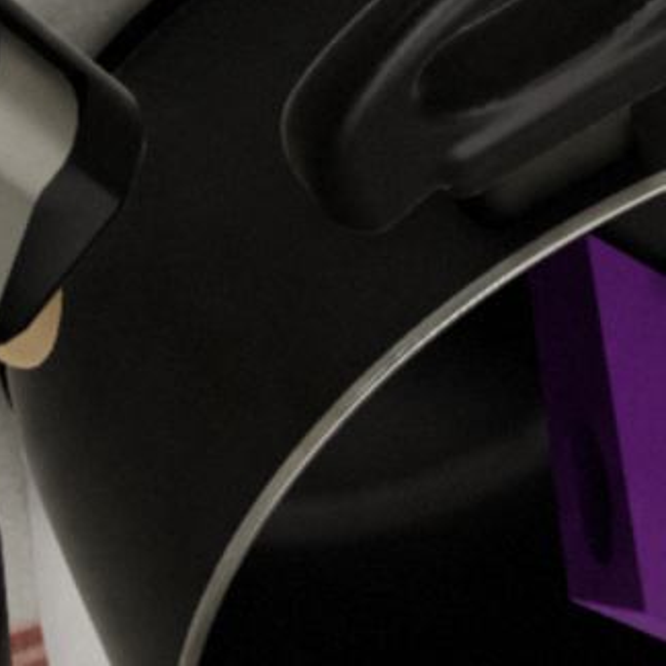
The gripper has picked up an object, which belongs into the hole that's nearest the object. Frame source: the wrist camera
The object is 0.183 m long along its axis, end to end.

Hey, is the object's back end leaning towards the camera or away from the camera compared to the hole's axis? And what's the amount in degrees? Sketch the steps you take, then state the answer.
Leading end at (55, 301)
10 mm back along its center line: (27, 286)
If it were straight, that would be at (18, 284)
The difference has a component of 8.5 px towards the camera
At about 3.8 px/mm, that's 8.5 / 3.8 = 2.2 mm
Its back end leans asin(2.2 / 10) = 13° that way, so its leading end points away from the camera
Final answer: 13° towards

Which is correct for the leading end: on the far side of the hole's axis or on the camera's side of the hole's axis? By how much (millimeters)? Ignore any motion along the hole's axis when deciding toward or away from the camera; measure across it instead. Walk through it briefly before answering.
Leading end at (55, 301), hole at (592, 487)
Gap along the axis ≈ 173.7 mm
Pushed straight in, it lands at (597, 546)
Its miss has a component of 13.6 px towards the camera
Scale that way ≈ 5.0 px/mm
Offset = 13.6 / 5.0 = 2.7 mm
Final answer: 2.7 mm to the camera's side

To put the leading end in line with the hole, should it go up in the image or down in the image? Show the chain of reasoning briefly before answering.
Leading end at (55, 301), hole at (592, 487)
Gap along the axis ≈ 173.7 mm
Pushed straight in, it lands at (597, 546)
Its miss has a component of 54.1 px down in the image
Scale that way ≈ 4.56 px/mm
Offset = 54.1 / 4.56 = 11.9 mm
Final answer: Up

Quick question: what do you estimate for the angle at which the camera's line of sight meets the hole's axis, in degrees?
30

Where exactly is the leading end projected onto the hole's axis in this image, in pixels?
(63, 237)
